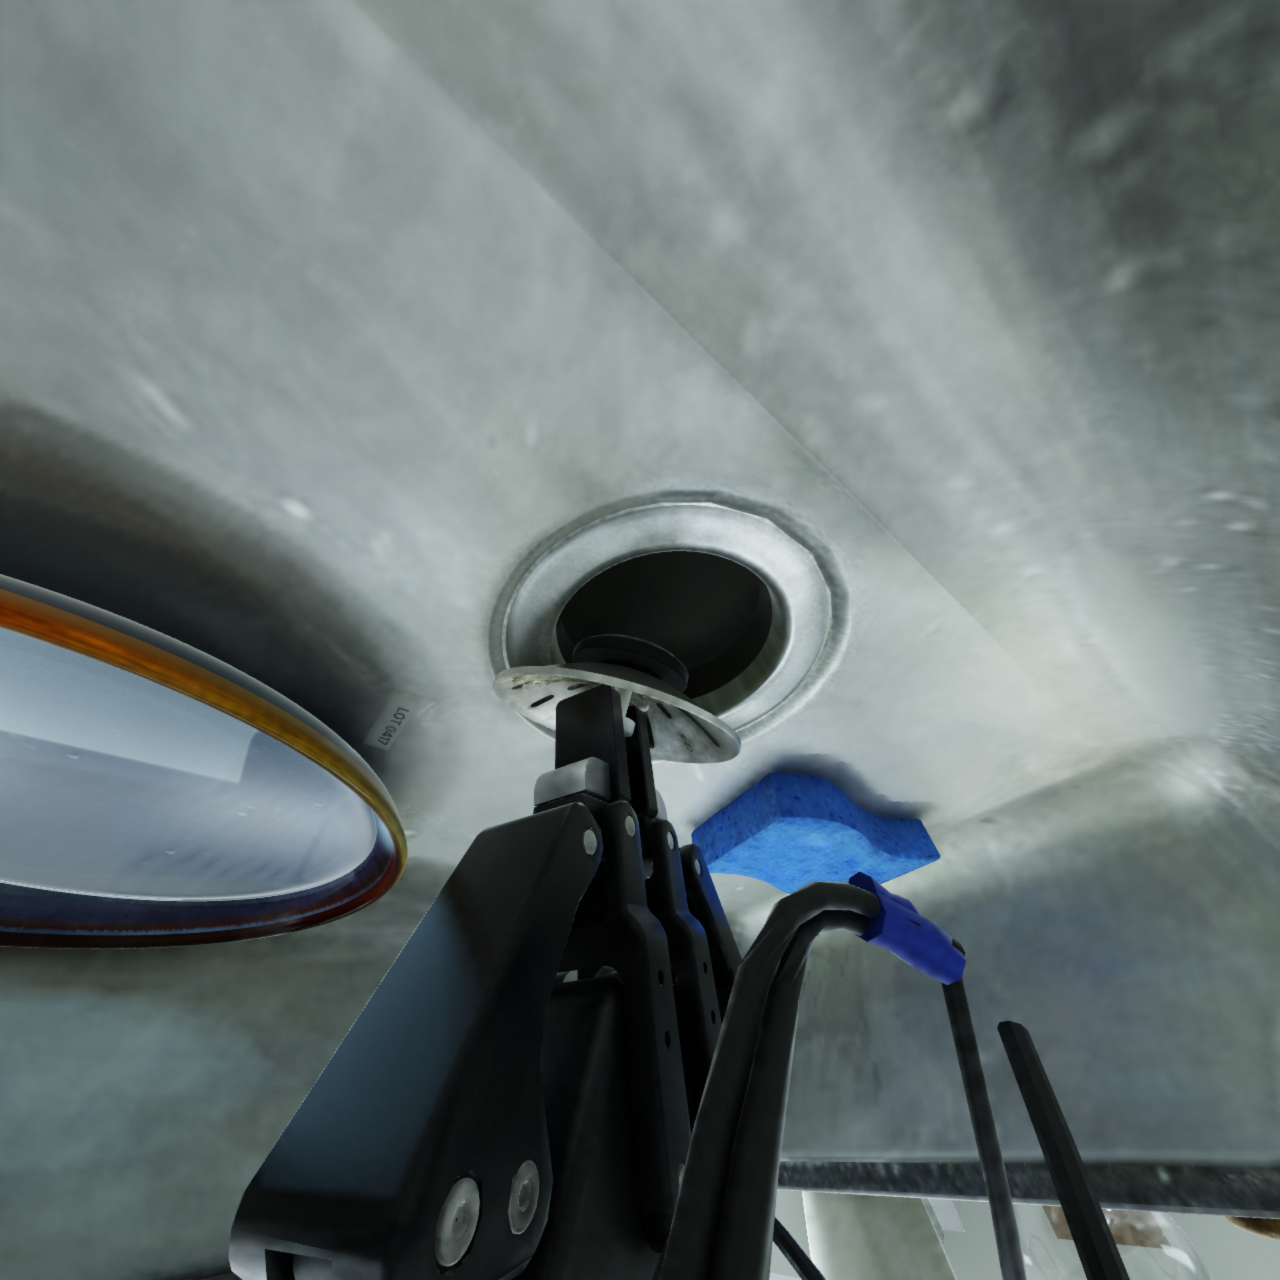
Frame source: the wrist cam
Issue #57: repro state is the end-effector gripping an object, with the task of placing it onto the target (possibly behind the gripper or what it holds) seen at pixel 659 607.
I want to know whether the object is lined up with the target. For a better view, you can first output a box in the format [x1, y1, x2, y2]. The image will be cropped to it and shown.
[390, 350, 840, 800]
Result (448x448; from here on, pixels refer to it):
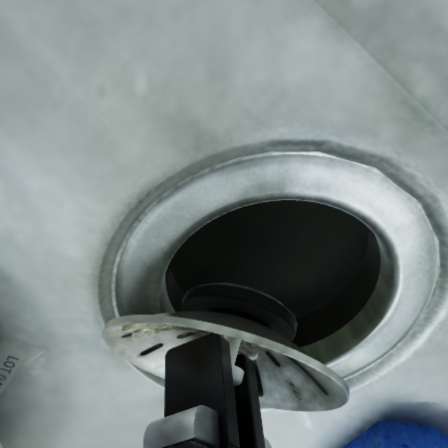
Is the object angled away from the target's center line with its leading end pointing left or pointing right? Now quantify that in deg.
20 degrees right
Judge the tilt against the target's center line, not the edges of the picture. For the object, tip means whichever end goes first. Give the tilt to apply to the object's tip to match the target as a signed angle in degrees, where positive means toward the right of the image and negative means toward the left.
-20°
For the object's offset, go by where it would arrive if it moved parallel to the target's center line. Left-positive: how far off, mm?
12.9 mm
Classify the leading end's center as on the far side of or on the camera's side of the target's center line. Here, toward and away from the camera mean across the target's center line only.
Camera's side
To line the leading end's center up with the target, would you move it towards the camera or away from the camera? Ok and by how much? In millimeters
2.2 mm away
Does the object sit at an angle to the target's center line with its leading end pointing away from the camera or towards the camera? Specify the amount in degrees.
20 degrees towards
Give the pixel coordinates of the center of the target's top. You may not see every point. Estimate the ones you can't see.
(268, 255)
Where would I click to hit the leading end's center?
(242, 306)
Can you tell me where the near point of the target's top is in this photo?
(259, 162)
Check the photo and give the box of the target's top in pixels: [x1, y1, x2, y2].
[168, 162, 366, 324]
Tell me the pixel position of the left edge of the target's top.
(171, 269)
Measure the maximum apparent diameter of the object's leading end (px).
104
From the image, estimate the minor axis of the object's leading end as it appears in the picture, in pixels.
41
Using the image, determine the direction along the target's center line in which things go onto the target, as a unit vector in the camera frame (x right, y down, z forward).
[-0.07, -0.66, 0.75]
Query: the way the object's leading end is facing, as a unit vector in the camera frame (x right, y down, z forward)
[0.24, -0.87, 0.43]
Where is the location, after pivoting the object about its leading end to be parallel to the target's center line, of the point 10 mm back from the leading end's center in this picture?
(243, 326)
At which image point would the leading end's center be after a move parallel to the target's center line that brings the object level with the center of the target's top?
(237, 255)
